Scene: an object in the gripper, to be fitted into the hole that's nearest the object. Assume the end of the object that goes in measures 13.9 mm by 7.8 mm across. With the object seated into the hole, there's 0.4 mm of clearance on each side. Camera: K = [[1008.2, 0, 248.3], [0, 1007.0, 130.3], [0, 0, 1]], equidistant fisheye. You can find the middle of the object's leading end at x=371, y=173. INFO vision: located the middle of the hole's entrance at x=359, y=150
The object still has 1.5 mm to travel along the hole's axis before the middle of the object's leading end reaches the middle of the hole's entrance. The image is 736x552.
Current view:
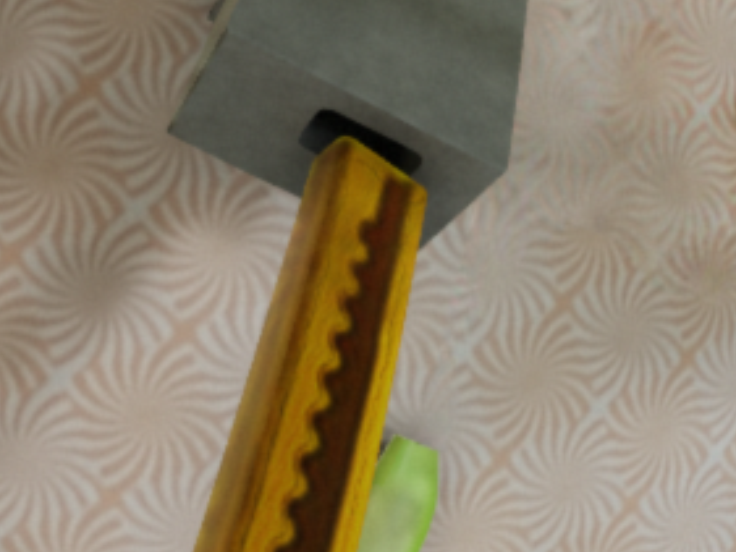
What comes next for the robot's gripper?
Swing the object's tail end 5.3° away from the camera, pivoting on its leading end. Twist it 9.7° counterclockwise, as seen from its tail end. Shift the object 0.21 cm left and 0.20 cm toward the camera. Then slide it straight in.
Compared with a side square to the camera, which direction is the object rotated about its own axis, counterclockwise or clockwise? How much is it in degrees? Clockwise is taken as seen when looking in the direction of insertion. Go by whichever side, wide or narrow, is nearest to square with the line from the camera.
clockwise, 29.2°
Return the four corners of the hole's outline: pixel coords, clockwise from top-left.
x=322, y=104, x=427, y=157, x=394, y=192, x=293, y=142
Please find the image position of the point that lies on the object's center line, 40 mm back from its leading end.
x=301, y=452
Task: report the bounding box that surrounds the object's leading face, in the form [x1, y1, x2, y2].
[308, 126, 433, 217]
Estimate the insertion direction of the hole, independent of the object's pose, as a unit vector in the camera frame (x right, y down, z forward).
[0.27, -0.72, 0.64]
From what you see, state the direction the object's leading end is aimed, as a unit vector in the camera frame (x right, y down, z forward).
[0.25, -0.66, 0.71]
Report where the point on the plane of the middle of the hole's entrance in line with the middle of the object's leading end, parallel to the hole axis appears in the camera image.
x=373, y=164
